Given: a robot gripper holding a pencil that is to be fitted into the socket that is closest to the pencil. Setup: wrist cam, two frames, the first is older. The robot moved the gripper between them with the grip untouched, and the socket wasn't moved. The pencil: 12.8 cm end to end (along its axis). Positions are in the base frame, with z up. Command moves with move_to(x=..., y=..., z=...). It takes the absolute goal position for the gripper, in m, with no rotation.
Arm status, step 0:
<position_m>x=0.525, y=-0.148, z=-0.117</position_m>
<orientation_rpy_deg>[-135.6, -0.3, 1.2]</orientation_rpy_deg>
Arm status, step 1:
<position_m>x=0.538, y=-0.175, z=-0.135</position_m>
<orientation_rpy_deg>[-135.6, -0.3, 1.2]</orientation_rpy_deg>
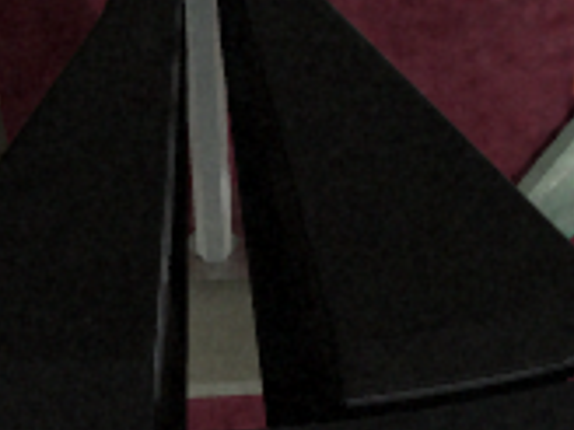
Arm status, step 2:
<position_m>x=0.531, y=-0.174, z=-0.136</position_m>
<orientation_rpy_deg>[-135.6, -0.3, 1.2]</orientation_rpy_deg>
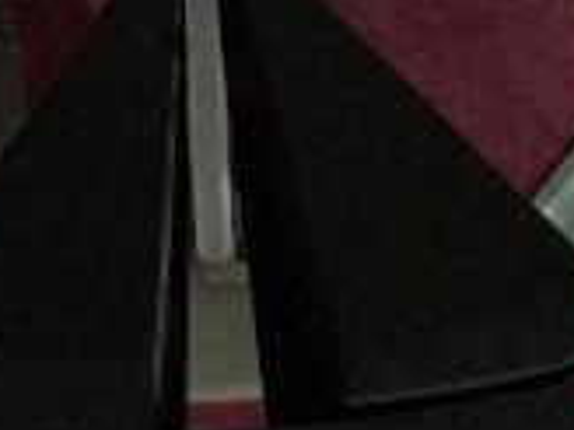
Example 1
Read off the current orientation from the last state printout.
[-135.6, -0.3, 1.2]
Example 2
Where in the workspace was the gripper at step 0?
x=0.525, y=-0.148, z=-0.117
